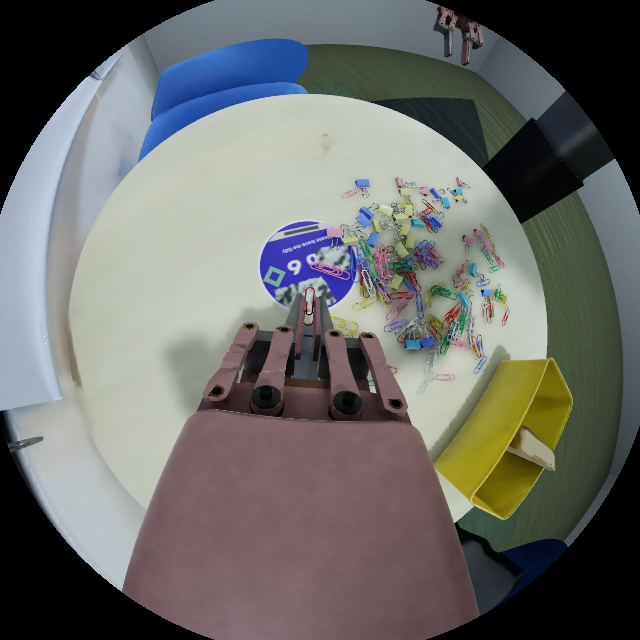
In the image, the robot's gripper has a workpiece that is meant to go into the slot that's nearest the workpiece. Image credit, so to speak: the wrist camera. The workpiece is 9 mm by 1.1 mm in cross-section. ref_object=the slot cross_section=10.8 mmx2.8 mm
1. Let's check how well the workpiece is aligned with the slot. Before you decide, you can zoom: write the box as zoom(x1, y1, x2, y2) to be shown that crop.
zoom(260, 240, 360, 340)
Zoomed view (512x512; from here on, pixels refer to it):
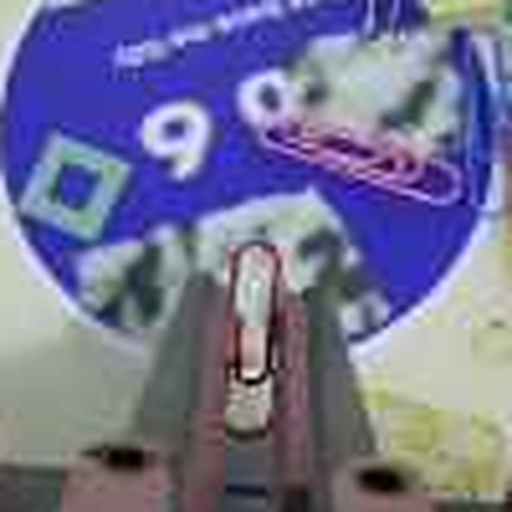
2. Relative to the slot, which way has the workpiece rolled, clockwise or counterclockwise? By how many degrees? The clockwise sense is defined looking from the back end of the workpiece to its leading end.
Can't tell exactly from this view: probably between 15 degrees clockwise and 27 degrees counterclockwise. A closer look or another angle would help.
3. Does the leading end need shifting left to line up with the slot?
no
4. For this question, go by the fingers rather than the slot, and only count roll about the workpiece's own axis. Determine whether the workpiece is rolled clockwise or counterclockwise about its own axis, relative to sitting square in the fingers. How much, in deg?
Can't tell exactly from this view: probably between 25 degrees clockwise and 17 degrees counterclockwise. A closer look or another angle would help.
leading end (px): [245, 439]
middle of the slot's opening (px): [257, 491]
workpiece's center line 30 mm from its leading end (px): [261, 263]
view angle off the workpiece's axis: 61 degrees
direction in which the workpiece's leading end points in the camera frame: [-0.10, 0.89, 0.45]
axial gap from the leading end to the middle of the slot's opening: 10 mm
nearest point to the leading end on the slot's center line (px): [262, 436]
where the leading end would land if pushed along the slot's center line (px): [240, 495]
